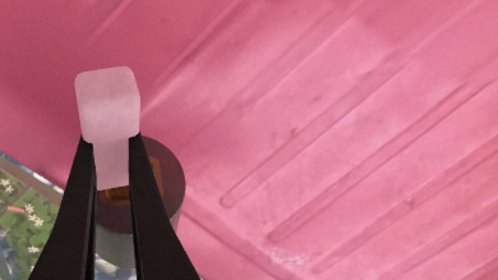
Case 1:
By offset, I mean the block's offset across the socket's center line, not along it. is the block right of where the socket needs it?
no
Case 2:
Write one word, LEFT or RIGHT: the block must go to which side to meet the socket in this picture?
RIGHT
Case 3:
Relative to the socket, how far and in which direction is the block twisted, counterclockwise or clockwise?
It's twisted 9.0° counterclockwise.
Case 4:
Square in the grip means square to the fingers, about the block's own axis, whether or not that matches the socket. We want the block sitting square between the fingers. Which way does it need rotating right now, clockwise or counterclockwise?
It needs rotating clockwise, by 9.3°.
